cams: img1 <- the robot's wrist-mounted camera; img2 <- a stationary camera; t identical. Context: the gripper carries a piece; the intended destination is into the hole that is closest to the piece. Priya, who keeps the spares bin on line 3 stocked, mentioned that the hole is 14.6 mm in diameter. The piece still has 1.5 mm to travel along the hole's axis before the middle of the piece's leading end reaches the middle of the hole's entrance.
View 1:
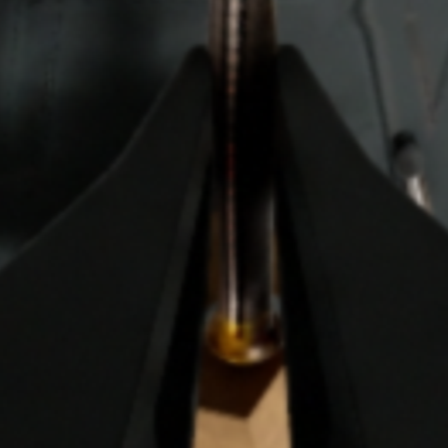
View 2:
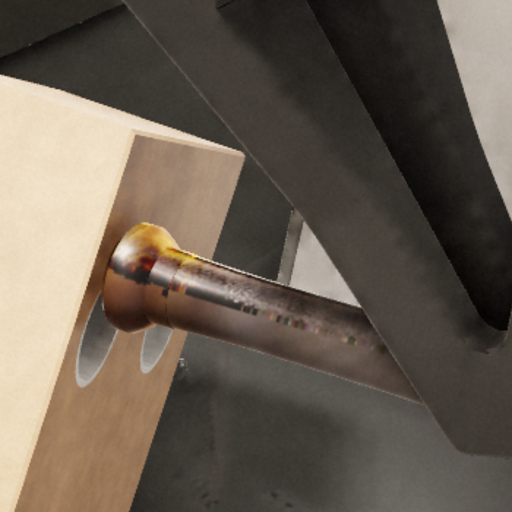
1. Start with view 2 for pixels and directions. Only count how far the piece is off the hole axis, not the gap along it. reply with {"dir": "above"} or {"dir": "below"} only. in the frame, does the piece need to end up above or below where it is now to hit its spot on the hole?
{"dir": "below"}

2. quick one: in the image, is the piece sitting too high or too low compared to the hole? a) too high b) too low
a

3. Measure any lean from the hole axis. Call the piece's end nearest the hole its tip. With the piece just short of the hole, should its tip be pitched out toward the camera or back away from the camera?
Out toward the camera

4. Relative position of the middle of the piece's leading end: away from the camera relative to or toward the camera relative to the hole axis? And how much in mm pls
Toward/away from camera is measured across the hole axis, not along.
5.0 mm toward

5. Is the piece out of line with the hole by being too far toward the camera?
Yes
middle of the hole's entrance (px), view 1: (245, 316)
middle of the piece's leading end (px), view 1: (245, 339)
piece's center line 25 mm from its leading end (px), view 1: (245, 245)
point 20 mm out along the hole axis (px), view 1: (225, 235)
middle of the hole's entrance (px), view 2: (102, 326)
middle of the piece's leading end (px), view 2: (123, 273)
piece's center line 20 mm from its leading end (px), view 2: (265, 316)
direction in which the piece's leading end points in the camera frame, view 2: [-0.89, -0.28, 0.36]
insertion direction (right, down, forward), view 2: [-0.93, -0.33, 0.15]
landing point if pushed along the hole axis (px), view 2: (111, 269)
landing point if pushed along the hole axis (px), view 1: (246, 345)

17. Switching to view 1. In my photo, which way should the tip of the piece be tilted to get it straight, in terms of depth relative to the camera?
Toward the camera

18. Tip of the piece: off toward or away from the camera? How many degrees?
Away, 10°
